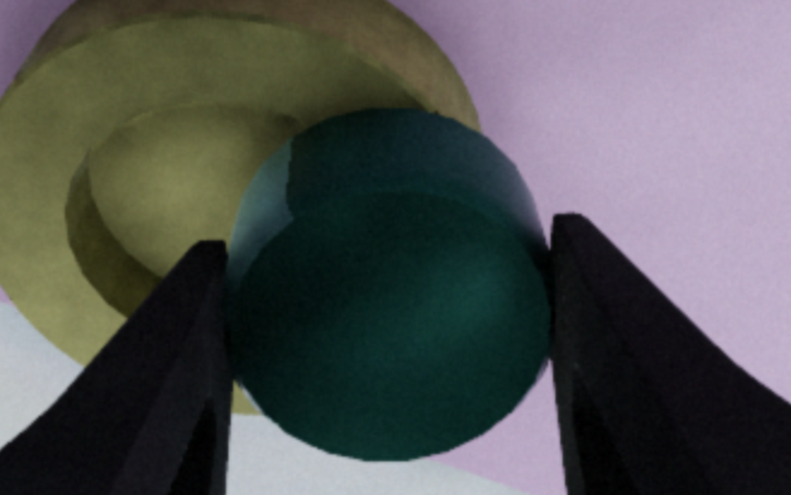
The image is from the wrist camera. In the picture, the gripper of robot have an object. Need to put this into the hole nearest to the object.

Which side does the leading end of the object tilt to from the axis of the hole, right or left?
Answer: left
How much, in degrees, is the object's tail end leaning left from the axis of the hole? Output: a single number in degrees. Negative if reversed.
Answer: -3.3
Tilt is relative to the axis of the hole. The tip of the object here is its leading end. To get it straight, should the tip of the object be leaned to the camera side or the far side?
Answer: Lean it 10.0° to the camera side.
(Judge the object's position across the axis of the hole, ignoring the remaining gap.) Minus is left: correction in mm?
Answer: -17.8 mm
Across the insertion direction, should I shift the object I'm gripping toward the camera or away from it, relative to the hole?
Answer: I should shift it away from the camera.
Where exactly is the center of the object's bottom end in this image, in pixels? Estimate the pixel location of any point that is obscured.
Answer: [387, 247]
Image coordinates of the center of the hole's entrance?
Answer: [228, 237]
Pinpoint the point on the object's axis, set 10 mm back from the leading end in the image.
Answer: [390, 301]
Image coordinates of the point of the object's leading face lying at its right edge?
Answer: [537, 267]
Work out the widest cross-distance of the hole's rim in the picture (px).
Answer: 330 px
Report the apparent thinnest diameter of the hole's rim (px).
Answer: 251 px
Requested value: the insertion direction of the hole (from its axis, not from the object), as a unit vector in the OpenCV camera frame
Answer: [0.04, -0.46, 0.89]
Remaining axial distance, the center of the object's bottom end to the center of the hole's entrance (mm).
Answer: 4.0 mm
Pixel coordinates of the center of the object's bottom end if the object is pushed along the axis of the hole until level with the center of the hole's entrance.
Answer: [389, 223]
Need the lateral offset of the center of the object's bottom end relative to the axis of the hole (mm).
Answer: 18.8 mm
